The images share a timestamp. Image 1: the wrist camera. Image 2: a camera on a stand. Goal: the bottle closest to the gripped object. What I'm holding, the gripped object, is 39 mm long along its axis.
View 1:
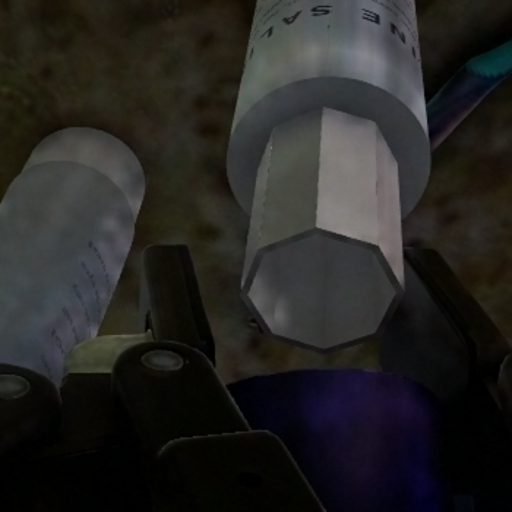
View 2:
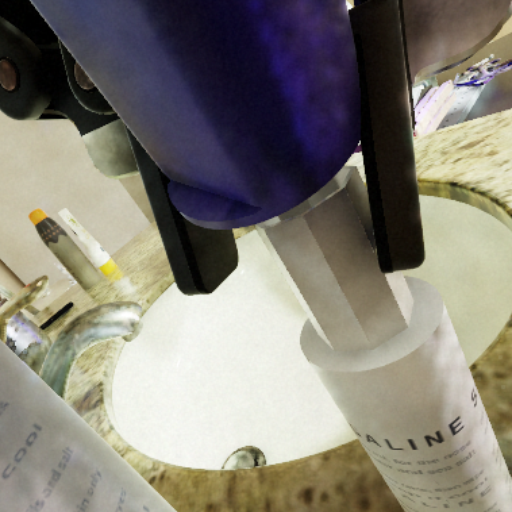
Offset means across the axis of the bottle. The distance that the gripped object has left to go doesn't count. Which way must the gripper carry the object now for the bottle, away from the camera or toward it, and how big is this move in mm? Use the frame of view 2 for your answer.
Away from the camera, 10.4 mm.

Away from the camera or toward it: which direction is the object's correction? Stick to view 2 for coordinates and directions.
Away from the camera.

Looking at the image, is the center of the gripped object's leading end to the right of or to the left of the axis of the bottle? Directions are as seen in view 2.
Left

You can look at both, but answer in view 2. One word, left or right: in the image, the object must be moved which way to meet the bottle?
right

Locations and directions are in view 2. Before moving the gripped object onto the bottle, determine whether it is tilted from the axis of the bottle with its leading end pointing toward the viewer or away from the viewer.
Away
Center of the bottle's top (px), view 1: (321, 293)
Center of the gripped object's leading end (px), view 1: (311, 413)
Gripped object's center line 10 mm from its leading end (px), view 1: (317, 482)
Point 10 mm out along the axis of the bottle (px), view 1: (319, 337)
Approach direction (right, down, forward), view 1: [0.20, -0.58, 0.79]
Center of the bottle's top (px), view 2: (300, 195)
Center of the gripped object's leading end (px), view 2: (258, 148)
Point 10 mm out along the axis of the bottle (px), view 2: (278, 153)
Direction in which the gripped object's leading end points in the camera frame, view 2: [0.48, 0.46, 0.75]
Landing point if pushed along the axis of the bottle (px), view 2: (295, 217)
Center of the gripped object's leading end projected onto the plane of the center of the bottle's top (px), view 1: (314, 348)
